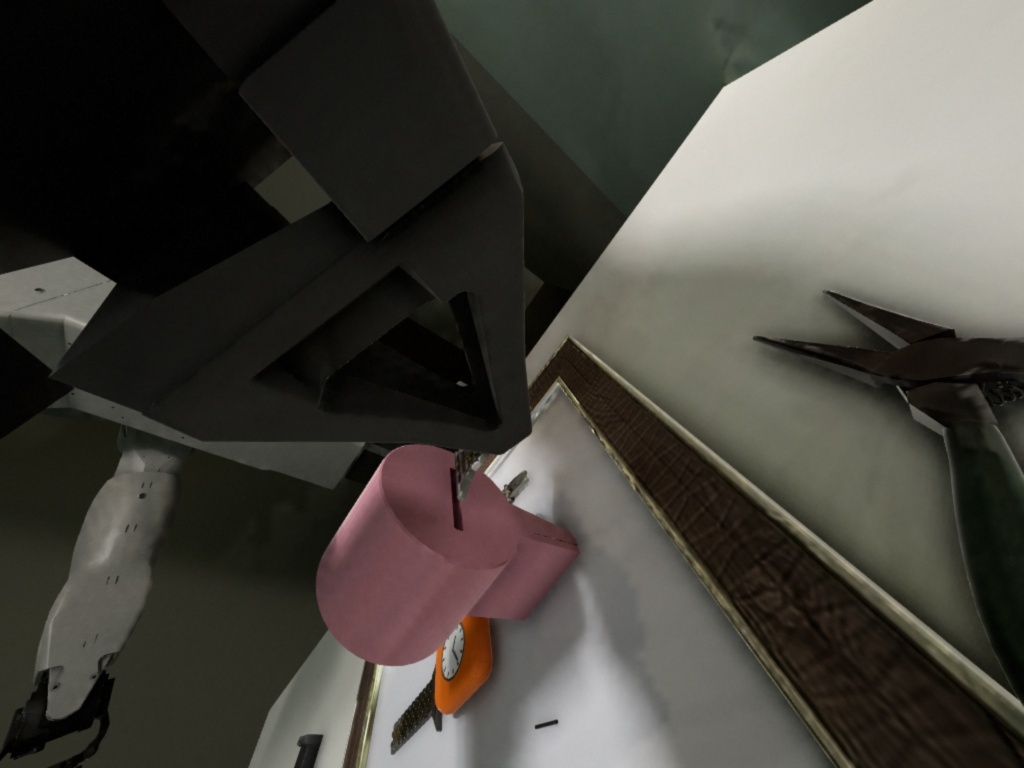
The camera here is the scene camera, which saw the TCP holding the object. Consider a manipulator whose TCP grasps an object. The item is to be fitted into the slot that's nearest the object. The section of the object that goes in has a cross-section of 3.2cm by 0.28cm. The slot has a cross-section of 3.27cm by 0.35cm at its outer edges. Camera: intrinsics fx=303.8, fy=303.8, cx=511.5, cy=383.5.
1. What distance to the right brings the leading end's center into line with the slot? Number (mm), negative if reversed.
+4

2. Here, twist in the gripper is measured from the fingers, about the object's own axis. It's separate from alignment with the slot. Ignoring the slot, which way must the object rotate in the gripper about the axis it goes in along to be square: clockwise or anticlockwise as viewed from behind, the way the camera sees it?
anticlockwise

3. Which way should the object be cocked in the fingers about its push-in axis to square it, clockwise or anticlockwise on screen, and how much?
anticlockwise, 19°

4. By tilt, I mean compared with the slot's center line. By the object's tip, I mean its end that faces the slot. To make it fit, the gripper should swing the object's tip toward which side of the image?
Right

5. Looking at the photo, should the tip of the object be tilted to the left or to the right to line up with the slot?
To the right.

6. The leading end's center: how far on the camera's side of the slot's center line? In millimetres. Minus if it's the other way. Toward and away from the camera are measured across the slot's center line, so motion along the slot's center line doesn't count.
-1

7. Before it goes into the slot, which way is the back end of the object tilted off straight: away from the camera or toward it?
The back end is tilted 7° away from the camera.

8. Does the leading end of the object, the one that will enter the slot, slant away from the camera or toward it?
toward

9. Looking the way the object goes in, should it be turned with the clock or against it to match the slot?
Against it

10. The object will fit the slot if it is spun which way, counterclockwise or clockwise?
counterclockwise
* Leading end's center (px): (457, 474)
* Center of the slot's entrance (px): (455, 495)
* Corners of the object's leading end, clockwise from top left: (453, 453), (459, 456), (463, 502), (456, 498)
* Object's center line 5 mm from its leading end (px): (466, 464)
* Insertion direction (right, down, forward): [-0.56, 0.81, 0.17]
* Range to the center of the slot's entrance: 12.3 cm
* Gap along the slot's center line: 7 mm
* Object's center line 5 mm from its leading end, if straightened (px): (465, 464)
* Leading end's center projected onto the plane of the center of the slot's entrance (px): (448, 488)
